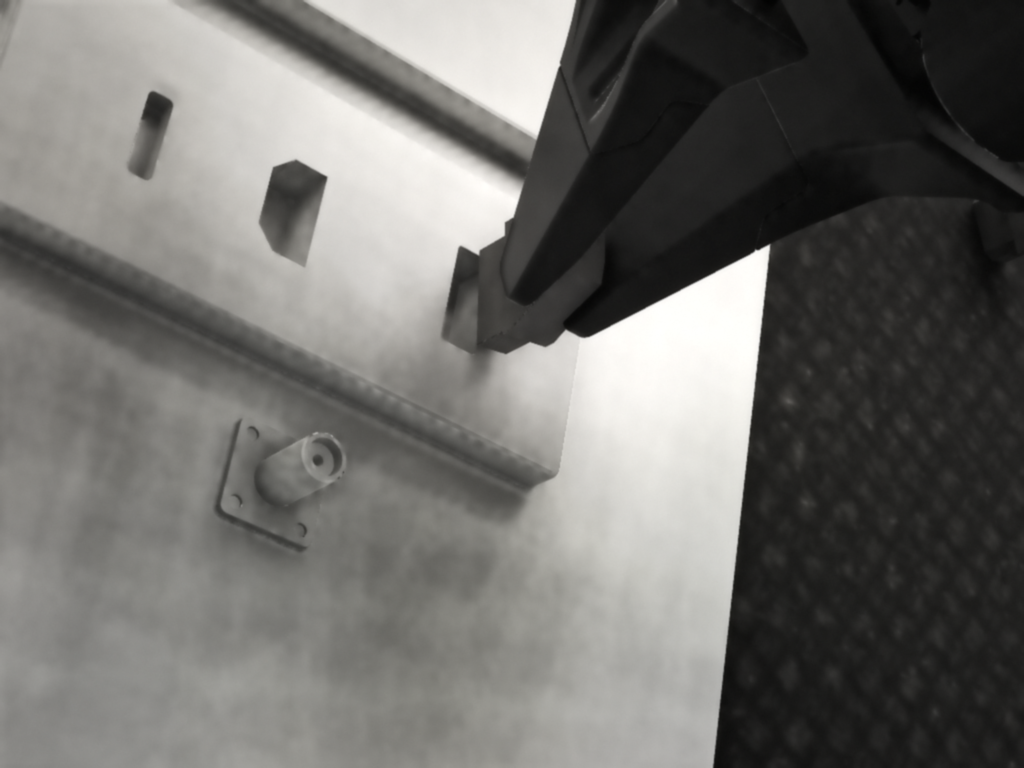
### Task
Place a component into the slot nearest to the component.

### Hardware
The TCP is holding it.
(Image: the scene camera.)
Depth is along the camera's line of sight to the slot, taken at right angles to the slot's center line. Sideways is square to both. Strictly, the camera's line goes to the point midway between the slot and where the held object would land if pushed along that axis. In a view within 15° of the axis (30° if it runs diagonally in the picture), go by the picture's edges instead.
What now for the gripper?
Turn the component 10 deg clockwise, as seen from its tail end. Move the component 3 mm up in the image and 3 mm closer to the camera. Then slide it straight in.
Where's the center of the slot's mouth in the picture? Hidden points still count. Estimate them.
(467, 299)
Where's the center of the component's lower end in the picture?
(492, 301)
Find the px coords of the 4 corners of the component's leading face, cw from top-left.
(479, 249), (508, 260), (506, 354), (476, 345)
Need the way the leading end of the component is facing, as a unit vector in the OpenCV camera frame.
[-0.60, 0.29, 0.74]
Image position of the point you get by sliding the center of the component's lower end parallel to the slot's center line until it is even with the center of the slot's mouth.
(483, 307)
